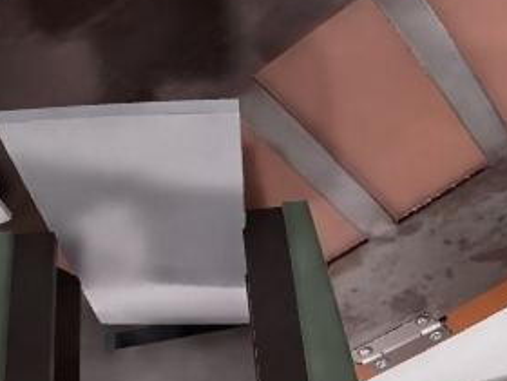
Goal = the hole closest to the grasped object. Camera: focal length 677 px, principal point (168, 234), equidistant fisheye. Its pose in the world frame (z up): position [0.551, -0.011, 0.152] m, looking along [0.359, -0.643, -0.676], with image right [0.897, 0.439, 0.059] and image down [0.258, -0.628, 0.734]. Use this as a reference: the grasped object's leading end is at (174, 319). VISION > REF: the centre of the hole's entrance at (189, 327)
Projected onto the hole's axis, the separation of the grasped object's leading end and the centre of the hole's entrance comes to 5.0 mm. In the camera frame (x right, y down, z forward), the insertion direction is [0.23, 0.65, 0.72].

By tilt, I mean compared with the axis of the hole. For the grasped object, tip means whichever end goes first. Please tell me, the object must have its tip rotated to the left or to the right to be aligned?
To the right.

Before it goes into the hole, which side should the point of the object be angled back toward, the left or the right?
It should be angled back toward the right.

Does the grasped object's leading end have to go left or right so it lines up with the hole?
right

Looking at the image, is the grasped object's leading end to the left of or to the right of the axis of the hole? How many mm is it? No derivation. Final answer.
left, 3 mm

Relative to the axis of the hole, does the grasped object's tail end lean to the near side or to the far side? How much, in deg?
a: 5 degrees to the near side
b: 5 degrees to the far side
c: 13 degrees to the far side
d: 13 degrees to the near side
d

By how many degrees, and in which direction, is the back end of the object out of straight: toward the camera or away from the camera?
13°, toward the camera

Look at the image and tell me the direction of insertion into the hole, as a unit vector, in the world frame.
[0.64, -0.77, 0.00]

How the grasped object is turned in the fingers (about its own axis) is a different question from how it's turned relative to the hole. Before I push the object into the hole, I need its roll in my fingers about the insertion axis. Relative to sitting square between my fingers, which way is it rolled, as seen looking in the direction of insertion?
Clockwise

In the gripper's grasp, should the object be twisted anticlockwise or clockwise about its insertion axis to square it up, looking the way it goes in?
Anticlockwise

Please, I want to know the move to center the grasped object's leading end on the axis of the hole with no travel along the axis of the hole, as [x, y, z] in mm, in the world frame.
[2.0, 1.6, -0.4]

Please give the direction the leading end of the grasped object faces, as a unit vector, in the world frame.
[0.55, -0.81, -0.21]

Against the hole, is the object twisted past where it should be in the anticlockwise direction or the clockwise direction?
clockwise

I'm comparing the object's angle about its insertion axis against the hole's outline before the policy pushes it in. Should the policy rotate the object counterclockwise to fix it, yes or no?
Yes.

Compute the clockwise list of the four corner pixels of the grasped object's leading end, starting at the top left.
(102, 314), (249, 314), (249, 323), (101, 323)

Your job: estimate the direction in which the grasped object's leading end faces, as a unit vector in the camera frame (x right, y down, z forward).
[0.12, 0.49, 0.86]

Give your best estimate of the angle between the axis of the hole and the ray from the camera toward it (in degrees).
36 degrees

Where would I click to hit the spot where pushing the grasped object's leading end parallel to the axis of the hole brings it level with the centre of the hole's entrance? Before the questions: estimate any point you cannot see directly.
(179, 331)

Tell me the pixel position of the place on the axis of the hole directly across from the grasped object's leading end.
(185, 316)
